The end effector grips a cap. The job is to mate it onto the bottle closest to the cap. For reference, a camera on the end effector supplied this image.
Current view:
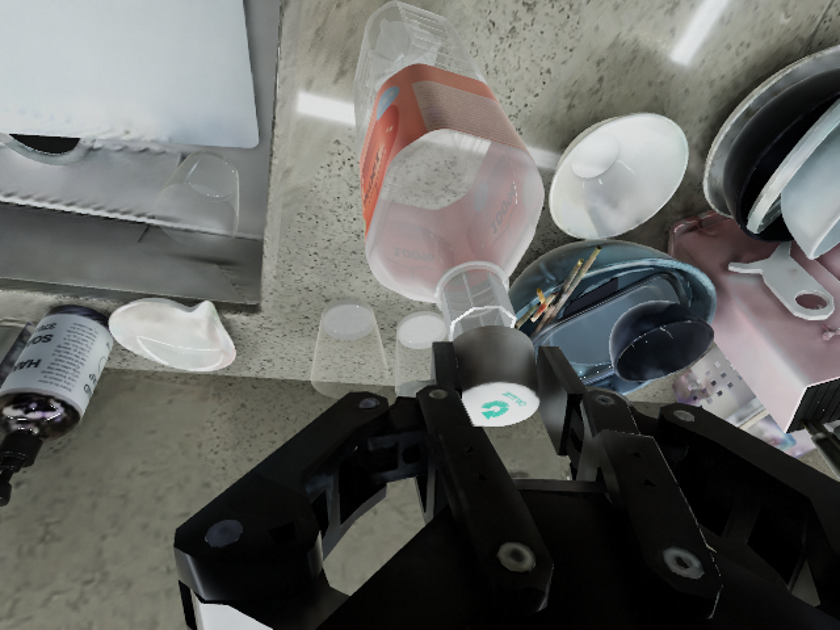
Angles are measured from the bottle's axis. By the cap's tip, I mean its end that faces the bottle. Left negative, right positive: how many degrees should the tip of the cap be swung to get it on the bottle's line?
-9°
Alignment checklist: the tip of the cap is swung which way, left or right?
right
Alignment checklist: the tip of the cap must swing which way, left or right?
left
